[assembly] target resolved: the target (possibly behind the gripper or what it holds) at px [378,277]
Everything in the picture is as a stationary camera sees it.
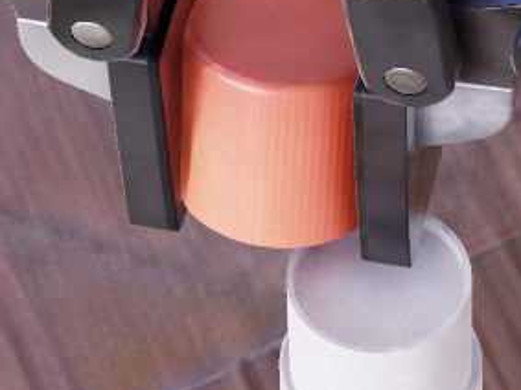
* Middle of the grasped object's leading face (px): (280, 183)
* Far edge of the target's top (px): (375, 202)
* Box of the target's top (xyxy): [286, 202, 471, 353]
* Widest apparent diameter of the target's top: 185 px
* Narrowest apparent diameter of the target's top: 150 px
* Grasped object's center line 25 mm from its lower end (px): (288, 27)
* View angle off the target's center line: 35.6°
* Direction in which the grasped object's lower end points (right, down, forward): [-0.02, 0.75, 0.66]
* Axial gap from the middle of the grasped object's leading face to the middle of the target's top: 3.8 mm
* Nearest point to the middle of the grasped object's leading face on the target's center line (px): (378, 259)
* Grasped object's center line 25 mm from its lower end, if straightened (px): (274, 63)
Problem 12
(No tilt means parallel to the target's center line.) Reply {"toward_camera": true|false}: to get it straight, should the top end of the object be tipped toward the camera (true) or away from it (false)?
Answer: {"toward_camera": true}
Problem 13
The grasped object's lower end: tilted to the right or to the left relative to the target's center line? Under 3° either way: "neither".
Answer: Left
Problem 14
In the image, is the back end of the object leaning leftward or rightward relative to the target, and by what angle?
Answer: Rightward, 4.2°
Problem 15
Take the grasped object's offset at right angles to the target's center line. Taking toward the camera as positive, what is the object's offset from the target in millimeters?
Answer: -12.8 mm
